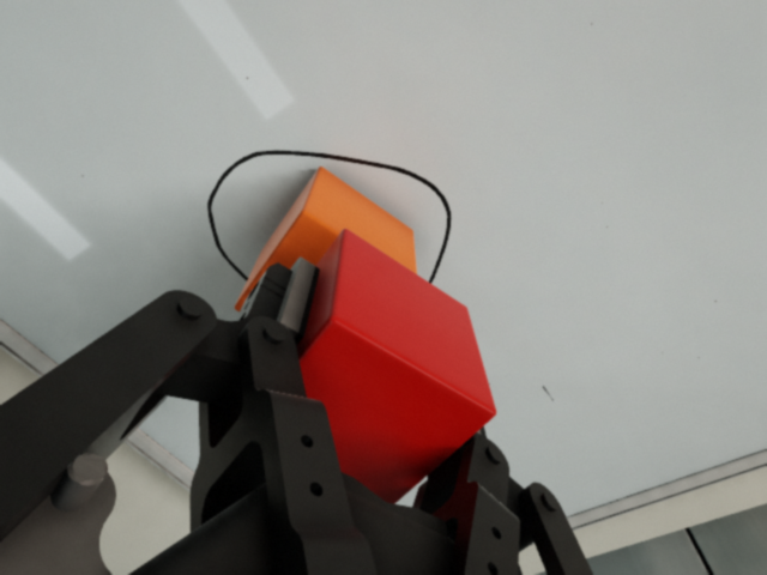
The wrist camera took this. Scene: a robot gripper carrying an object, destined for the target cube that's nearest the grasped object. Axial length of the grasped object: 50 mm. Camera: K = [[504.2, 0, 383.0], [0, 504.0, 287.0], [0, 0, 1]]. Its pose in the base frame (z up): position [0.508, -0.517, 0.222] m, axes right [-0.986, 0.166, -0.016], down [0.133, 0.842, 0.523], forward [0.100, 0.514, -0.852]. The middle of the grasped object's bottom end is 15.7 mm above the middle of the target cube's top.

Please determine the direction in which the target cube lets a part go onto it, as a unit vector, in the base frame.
[0.00, 0.00, -1.00]
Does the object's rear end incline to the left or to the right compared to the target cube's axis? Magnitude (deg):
1 degree right
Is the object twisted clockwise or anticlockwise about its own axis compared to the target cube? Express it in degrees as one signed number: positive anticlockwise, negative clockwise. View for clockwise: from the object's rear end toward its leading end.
0
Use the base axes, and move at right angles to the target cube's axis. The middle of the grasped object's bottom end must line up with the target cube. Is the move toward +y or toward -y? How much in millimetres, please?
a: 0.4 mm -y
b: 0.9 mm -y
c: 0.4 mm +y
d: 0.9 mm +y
b
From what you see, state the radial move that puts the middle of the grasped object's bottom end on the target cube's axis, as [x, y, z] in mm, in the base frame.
[15.6, -0.9, 0.0]
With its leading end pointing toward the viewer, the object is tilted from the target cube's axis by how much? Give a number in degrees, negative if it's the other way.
-1
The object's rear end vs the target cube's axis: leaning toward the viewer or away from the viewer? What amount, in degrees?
1 degree toward
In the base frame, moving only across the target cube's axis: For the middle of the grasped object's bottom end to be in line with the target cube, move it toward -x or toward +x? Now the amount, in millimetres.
15.6 mm +x
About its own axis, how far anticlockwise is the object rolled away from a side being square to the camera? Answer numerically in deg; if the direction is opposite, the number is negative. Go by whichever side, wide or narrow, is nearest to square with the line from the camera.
-33
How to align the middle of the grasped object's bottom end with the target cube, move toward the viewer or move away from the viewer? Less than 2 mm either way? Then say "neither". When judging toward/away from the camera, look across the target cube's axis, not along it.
away
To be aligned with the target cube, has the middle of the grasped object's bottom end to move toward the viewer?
no
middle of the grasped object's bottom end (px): (364, 320)
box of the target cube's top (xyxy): [232, 211, 419, 371]
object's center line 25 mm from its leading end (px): (362, 367)
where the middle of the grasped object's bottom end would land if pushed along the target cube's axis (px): (366, 295)
